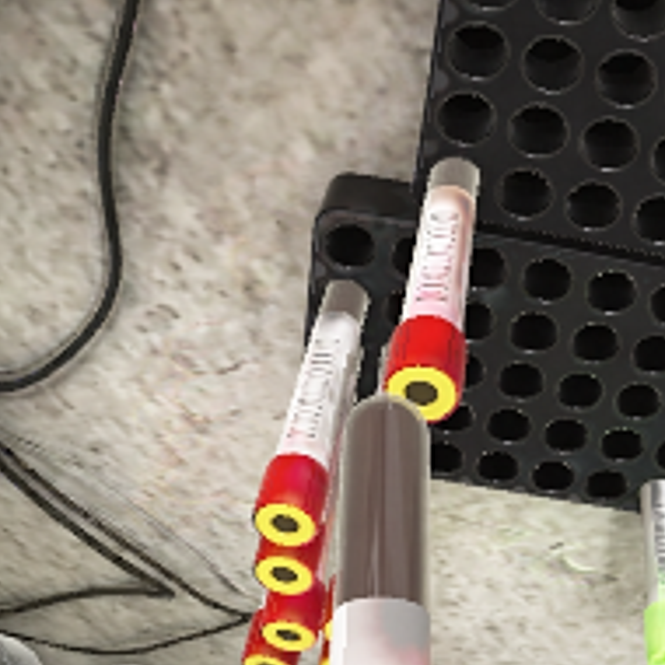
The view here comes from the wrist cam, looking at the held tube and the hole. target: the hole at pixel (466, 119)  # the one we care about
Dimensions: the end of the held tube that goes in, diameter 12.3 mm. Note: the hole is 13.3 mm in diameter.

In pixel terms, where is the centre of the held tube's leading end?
(386, 402)
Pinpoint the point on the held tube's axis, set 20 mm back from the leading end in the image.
(383, 518)
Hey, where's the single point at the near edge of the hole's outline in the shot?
(470, 94)
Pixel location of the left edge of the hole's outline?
(438, 114)
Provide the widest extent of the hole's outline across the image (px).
55
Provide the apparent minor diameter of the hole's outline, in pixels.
49
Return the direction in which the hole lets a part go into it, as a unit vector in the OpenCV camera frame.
[0.11, -0.68, 0.72]
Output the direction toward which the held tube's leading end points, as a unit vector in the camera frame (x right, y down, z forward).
[0.01, -0.81, 0.59]
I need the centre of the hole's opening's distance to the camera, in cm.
24.3 cm
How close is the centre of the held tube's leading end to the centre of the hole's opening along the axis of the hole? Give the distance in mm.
114 mm
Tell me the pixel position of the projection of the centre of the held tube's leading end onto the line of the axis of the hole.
(421, 430)
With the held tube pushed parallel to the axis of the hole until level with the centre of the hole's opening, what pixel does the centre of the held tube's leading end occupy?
(445, 99)
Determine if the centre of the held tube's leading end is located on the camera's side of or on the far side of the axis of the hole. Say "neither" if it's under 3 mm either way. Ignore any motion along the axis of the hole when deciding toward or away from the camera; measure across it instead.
Camera's side
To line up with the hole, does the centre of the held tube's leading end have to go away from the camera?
Yes
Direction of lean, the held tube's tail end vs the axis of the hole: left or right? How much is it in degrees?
7° right
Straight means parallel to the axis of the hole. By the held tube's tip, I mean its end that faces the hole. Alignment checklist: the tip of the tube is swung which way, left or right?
left
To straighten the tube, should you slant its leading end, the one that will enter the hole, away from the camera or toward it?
away
